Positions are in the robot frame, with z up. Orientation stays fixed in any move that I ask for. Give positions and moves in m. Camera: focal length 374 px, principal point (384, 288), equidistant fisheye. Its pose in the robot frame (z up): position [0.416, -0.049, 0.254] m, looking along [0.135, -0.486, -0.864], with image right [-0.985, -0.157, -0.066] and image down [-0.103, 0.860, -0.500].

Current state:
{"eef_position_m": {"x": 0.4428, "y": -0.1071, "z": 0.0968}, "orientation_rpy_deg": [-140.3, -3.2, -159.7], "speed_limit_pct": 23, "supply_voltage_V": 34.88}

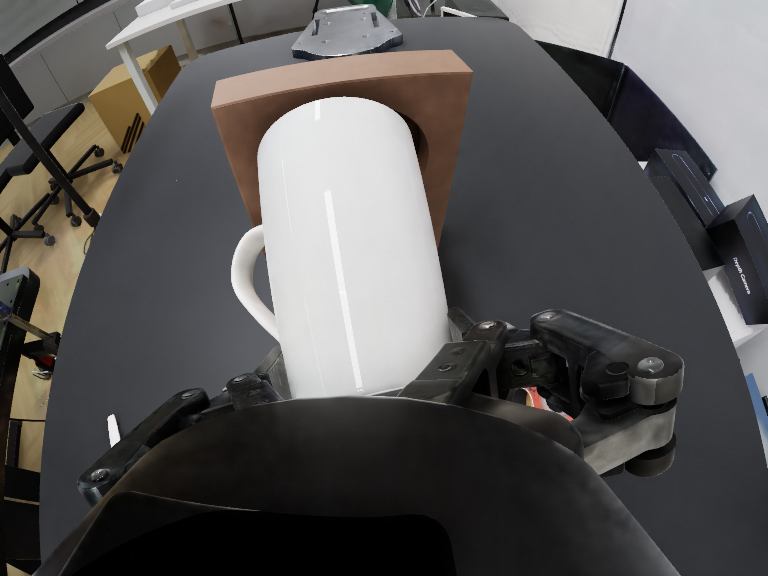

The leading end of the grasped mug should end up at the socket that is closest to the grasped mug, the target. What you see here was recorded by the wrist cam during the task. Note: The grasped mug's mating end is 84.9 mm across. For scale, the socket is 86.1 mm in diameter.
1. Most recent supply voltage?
34.88 V
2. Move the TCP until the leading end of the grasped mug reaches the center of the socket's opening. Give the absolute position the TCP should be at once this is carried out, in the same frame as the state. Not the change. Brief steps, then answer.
Now at {"x": 0.4428, "y": -0.1071, "z": 0.0968}
Move by {"x": -0.0093, "y": -0.0131, "z": -0.0210}
x: 0.4428 - 0.0093 = 0.4335
y: -0.1071 - 0.0131 = -0.1202
z: 0.0968 - 0.0210 = 0.0758
Answer: {"x": 0.4335, "y": -0.1202, "z": 0.0758}
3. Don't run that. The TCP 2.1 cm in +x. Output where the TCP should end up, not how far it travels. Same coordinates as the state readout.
{"x": 0.4638, "y": -0.1071, "z": 0.0968}
